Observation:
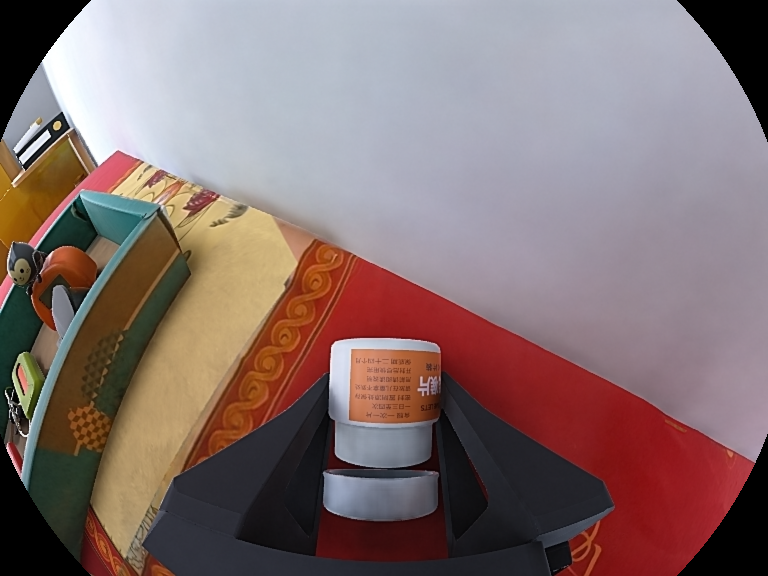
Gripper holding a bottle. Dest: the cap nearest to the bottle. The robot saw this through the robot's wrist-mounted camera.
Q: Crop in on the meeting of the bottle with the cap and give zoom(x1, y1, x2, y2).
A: zoom(270, 320, 470, 520)
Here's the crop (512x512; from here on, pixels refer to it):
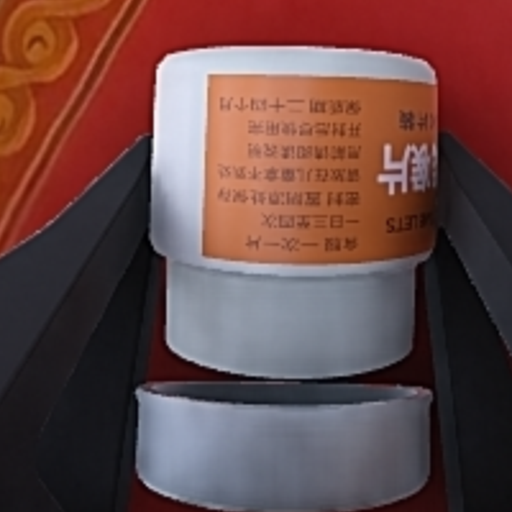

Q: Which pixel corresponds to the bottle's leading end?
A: (289, 340)

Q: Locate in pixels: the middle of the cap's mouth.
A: (284, 392)

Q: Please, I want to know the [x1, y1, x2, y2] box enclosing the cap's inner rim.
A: [151, 382, 415, 405]

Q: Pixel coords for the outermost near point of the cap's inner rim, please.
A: (283, 406)

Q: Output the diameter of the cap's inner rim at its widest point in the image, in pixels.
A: 264

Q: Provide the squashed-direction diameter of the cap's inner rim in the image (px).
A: 22

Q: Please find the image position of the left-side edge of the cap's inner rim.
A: (153, 385)

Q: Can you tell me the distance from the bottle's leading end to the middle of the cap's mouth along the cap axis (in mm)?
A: 8

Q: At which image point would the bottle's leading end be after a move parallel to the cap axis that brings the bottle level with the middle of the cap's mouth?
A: (288, 392)

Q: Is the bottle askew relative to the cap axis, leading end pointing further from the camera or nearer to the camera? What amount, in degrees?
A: 15 degrees further

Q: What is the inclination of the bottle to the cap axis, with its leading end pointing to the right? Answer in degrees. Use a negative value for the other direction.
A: -1

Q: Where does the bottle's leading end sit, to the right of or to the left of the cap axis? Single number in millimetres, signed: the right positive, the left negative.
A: 1

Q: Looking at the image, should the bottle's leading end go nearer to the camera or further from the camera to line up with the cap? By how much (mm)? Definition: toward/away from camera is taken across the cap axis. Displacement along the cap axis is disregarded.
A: Unclear from this view: probably between 6 mm nearer and 12 mm further. A closer look or another angle would help.

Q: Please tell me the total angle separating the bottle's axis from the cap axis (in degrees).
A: 15
